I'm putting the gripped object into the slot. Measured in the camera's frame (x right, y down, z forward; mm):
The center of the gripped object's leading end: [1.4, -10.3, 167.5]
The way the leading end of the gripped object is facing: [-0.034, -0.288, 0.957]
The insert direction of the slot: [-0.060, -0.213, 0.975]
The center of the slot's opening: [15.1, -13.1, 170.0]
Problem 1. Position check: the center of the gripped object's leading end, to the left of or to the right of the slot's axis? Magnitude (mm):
13.9 mm left
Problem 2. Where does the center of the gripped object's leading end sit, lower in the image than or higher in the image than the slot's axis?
lower
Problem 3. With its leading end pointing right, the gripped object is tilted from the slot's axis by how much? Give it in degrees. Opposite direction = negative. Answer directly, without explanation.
+1.5
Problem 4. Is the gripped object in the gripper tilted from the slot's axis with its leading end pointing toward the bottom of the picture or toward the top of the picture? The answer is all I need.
up
